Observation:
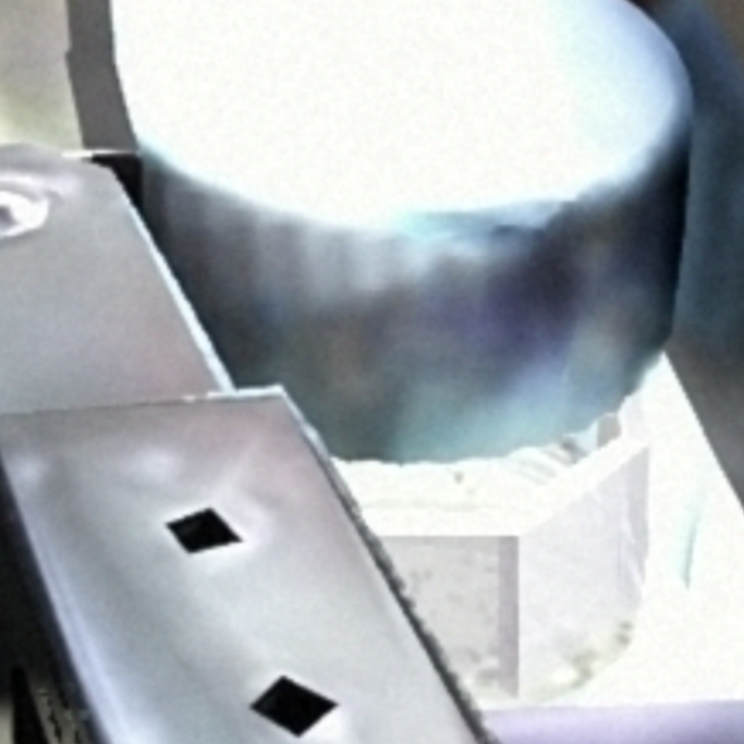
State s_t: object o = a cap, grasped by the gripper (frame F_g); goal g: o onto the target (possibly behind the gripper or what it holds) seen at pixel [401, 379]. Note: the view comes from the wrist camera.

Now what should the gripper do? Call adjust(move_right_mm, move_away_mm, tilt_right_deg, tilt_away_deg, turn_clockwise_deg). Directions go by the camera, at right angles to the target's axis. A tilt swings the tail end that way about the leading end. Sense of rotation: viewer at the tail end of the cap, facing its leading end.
adjust(2.2, 0.2, -4, -1, 0)
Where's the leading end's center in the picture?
(358, 280)
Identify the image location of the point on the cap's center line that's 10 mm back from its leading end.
(369, 122)
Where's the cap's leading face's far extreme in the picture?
(357, 122)
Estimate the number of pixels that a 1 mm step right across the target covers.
18.7
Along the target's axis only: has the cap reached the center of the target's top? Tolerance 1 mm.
no
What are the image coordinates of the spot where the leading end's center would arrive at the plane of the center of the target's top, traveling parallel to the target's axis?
(360, 380)
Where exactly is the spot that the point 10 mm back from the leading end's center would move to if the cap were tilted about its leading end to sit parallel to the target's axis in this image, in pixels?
(355, 123)
